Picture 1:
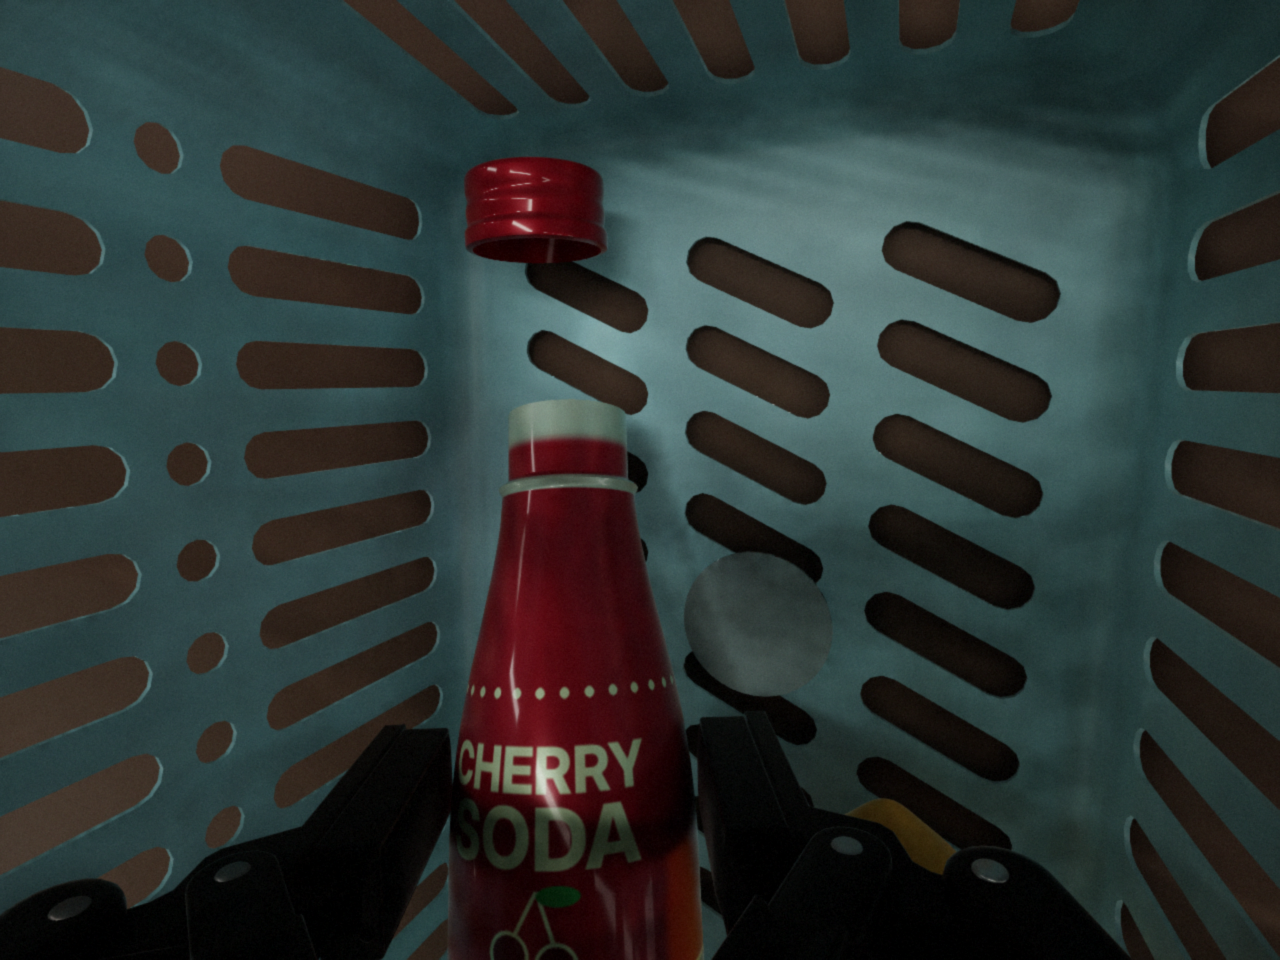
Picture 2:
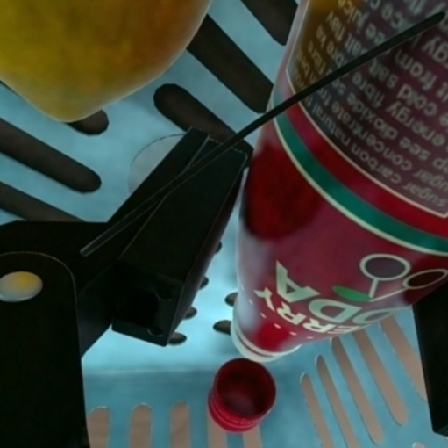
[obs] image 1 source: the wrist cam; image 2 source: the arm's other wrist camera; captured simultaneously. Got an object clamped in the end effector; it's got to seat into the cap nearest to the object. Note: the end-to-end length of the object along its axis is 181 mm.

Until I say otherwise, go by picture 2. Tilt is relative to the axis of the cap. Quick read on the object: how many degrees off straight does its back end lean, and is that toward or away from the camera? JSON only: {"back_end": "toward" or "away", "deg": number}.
{"back_end": "toward", "deg": 18}
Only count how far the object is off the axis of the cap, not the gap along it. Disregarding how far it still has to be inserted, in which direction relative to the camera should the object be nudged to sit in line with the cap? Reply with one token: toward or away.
toward
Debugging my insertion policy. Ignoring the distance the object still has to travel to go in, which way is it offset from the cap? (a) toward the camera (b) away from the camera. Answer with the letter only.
b
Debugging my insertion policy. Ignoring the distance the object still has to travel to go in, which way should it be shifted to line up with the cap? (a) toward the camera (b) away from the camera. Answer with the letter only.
a
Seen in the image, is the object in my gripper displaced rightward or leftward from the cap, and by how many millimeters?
Leftward, 6.0 mm
